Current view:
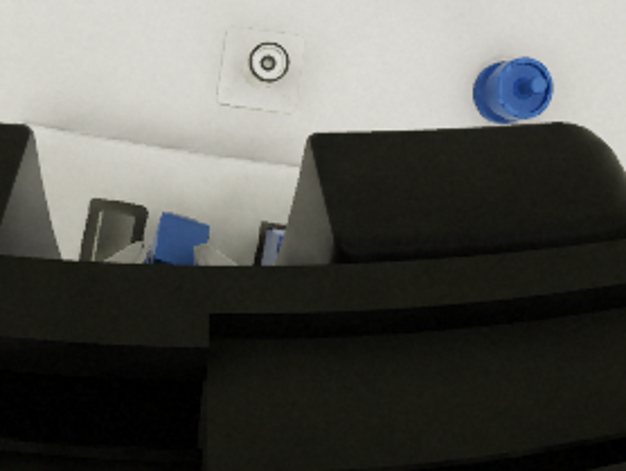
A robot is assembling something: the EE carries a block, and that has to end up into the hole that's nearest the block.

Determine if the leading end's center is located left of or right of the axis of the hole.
right
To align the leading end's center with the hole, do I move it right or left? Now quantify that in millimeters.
left, 12.2 mm
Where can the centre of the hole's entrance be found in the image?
(109, 258)
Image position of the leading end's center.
(169, 256)
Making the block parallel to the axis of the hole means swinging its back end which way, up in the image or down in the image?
up
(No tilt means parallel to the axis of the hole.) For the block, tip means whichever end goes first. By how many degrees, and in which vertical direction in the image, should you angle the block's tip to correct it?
7° down
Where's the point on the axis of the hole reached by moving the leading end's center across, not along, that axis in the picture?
(109, 258)
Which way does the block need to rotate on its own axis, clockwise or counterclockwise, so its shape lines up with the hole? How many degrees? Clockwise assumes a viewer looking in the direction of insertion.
counterclockwise, 8°
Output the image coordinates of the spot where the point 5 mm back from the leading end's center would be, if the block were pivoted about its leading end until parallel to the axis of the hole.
(169, 259)
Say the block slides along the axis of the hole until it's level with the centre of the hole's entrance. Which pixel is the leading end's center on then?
(169, 255)
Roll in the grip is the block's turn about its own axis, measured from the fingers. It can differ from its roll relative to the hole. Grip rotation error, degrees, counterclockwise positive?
-16°
